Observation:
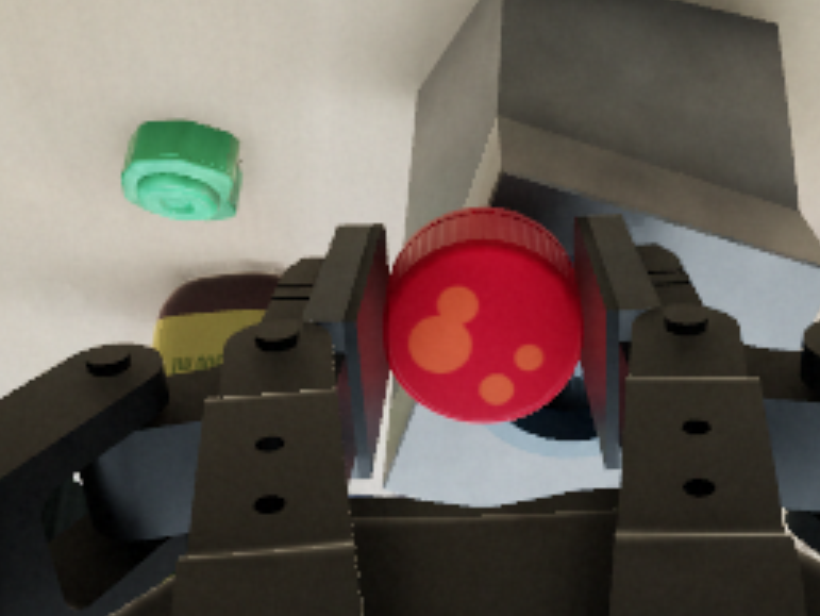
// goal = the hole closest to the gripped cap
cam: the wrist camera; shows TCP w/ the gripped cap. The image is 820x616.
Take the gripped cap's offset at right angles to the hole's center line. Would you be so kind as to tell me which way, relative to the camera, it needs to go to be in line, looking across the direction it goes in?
Away from the camera
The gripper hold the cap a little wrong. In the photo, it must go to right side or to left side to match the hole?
Right side
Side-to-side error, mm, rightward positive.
-13.8 mm
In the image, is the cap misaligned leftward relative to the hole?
Yes
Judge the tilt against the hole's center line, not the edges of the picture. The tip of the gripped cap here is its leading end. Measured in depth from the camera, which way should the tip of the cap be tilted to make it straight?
Toward the camera
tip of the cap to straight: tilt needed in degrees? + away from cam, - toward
-7°
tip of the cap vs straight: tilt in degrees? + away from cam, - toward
+7°
